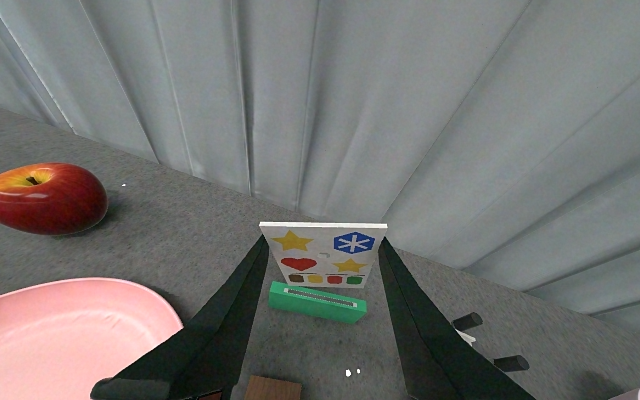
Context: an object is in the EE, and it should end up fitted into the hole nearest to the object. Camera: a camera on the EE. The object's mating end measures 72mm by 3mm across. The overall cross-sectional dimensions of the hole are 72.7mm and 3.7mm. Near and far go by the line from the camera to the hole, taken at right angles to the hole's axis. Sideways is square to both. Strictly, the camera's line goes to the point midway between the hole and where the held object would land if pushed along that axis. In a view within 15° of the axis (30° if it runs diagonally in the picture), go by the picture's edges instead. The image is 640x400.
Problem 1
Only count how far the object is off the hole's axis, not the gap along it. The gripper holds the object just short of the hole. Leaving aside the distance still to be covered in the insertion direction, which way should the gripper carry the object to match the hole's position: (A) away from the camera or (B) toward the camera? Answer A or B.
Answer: A
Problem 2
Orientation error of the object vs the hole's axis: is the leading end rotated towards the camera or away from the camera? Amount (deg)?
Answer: Away, 12°
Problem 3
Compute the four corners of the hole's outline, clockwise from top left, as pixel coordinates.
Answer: (288, 288), (353, 302), (353, 306), (287, 292)
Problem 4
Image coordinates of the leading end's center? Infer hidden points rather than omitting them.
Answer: (325, 285)
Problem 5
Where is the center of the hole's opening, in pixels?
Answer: (320, 297)
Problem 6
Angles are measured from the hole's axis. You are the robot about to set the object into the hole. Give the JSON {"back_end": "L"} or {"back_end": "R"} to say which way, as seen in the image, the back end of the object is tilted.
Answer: {"back_end": "L"}
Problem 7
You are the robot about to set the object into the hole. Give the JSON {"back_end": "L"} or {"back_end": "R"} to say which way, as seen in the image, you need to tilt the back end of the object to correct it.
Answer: {"back_end": "R"}
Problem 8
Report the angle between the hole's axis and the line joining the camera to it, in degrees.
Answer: 23°
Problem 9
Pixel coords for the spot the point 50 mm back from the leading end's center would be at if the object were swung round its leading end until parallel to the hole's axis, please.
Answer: (340, 259)
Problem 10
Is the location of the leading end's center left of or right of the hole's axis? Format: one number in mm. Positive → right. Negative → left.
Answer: -2.1
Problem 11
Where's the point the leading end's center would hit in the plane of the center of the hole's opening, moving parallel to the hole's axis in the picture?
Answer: (318, 297)
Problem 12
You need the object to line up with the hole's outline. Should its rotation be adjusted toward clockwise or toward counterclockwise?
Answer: It should be adjusted toward clockwise.
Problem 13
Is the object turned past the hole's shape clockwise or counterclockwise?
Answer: counterclockwise
